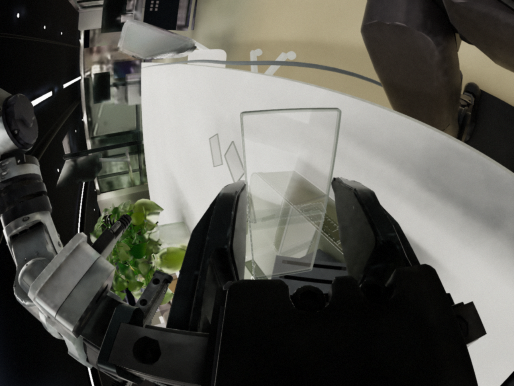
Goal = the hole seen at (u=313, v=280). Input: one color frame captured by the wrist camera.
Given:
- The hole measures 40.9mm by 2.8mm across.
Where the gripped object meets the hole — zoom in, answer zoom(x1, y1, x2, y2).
zoom(130, 50, 410, 330)
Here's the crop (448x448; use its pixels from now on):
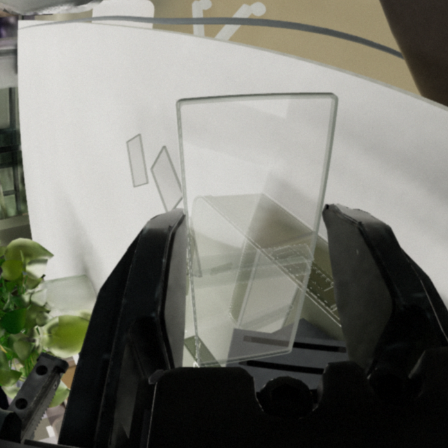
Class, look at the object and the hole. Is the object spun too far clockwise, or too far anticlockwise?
anticlockwise
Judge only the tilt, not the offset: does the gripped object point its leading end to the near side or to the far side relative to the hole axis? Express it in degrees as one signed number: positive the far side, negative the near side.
-1.4
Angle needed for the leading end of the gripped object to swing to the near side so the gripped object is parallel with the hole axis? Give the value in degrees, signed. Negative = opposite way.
-1.4
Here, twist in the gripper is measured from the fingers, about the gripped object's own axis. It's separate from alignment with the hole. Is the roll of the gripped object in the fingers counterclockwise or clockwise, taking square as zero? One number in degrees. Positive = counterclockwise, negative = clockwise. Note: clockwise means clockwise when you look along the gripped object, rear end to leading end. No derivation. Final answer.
9.9
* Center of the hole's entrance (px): (293, 368)
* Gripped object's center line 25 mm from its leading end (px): (248, 323)
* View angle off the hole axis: 30.6°
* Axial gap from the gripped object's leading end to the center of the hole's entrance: 5.0 mm
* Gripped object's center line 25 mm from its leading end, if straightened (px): (248, 324)
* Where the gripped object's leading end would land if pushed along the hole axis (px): (244, 364)
